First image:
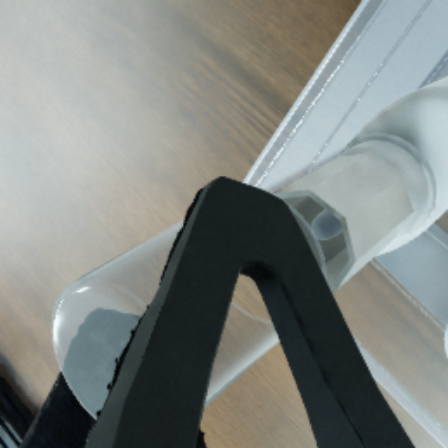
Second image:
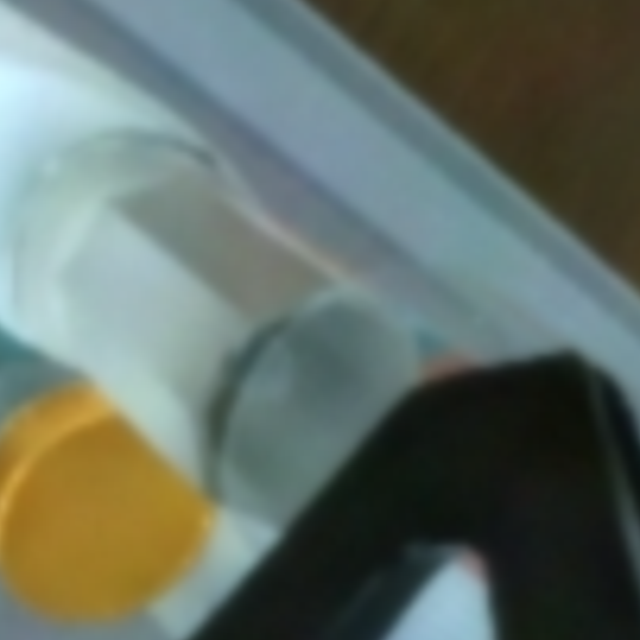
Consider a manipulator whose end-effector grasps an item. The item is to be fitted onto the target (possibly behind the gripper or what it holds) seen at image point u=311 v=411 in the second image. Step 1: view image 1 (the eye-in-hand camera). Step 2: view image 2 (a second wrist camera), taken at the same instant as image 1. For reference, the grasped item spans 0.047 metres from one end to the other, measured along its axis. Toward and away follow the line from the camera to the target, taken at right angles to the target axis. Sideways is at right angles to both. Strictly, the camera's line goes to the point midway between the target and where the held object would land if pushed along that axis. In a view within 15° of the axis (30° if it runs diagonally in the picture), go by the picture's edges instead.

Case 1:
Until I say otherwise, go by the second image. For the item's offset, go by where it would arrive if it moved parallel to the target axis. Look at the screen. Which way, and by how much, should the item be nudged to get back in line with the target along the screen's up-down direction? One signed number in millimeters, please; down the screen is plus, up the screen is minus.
+2.9 mm
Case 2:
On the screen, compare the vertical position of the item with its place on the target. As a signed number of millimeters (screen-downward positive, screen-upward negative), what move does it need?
+2.9 mm
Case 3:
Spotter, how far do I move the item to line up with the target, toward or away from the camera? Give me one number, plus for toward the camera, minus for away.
-2.5 mm
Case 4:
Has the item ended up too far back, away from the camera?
No
